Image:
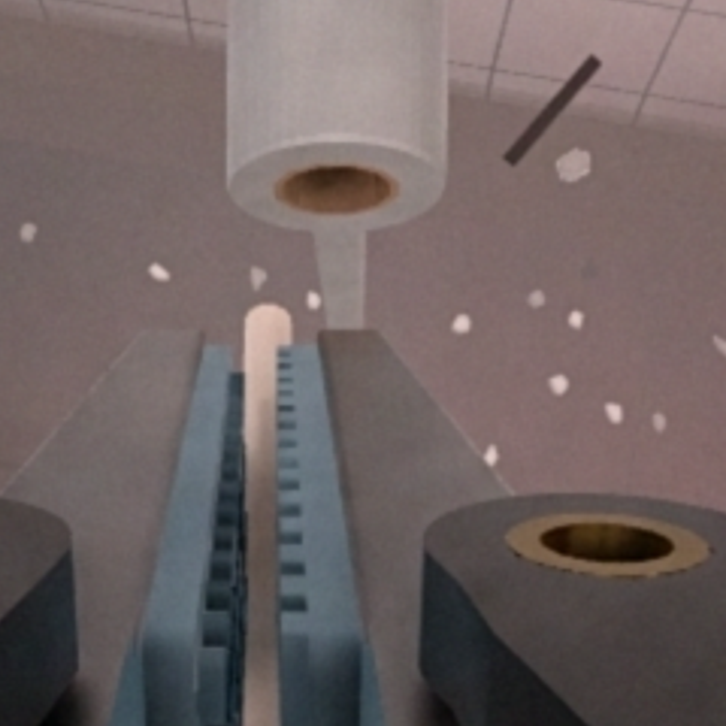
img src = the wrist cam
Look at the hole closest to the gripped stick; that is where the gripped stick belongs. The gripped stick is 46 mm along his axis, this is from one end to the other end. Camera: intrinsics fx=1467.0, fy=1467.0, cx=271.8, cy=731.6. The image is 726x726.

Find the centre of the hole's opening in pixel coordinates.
(336, 190)
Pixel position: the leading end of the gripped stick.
(268, 317)
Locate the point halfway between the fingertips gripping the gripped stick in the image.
(261, 495)
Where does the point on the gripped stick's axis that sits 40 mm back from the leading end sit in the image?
(261, 685)
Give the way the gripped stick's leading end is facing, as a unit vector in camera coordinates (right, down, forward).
[0.01, -0.86, 0.51]
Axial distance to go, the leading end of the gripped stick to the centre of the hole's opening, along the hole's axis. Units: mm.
11.1 mm
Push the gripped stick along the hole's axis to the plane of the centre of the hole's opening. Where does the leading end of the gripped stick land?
(269, 199)
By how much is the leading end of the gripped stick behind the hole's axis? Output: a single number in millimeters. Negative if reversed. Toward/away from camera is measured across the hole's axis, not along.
1.9
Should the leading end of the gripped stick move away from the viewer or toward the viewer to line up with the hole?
toward
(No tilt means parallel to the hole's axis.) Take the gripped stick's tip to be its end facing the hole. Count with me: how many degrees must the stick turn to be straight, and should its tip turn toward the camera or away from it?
28 degrees, toward the camera.
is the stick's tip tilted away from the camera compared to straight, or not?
yes
